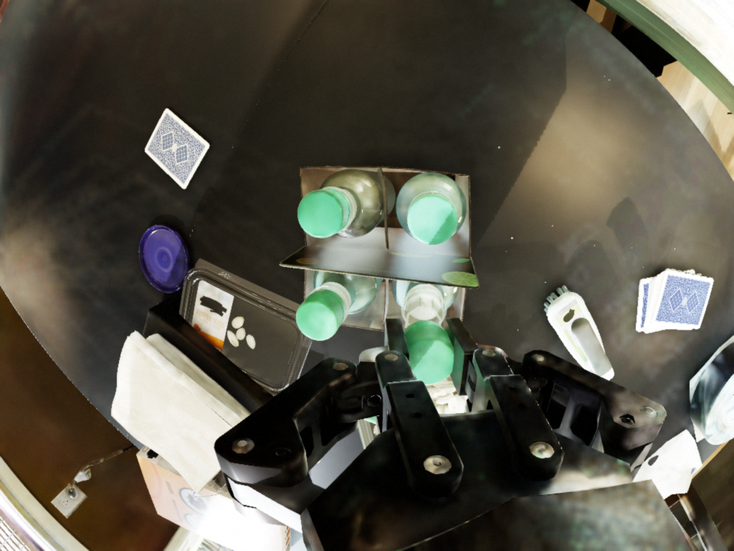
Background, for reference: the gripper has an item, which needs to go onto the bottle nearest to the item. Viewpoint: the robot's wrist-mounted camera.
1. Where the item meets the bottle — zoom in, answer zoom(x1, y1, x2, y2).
zoom(360, 290, 460, 390)
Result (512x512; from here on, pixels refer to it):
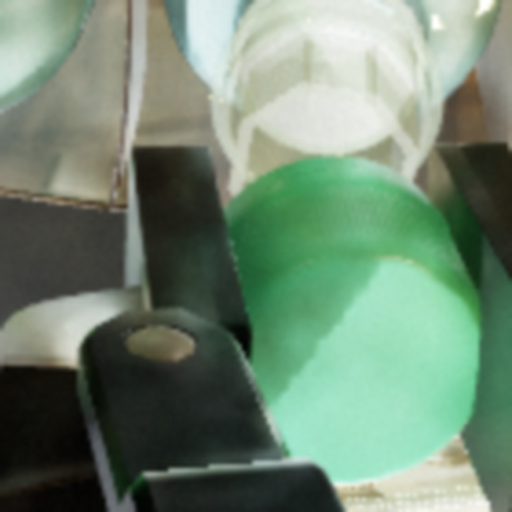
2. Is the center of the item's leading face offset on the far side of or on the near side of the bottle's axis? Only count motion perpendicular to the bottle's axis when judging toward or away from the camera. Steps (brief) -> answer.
Leading end at (325, 272), bottle at (323, 170)
Gap along the axis ≈ 17.0 mm
Pushed straight on, it lands at (328, 199)
Its miss has a component of 28.2 px to the far side
Scale that way ≈ 8.74 px/mm
Offset = 28.2 / 8.74 = 3.2 mm
So: far side
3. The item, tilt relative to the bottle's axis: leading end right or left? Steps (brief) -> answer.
Leading end at (325, 272)
10 mm back along its center line: (340, 320)
If it were straight, that would be at (322, 322)
The difference has a component of 17.4 px right
At about 10.99 px/mm, that's 17.4 / 10.99 = 1.6 mm
Its tail end leans asin(1.6 / 10) = 9° that way, so its leading end points left
So: left
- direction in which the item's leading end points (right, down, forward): [0.01, -0.26, 0.97]
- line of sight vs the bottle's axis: 24 degrees
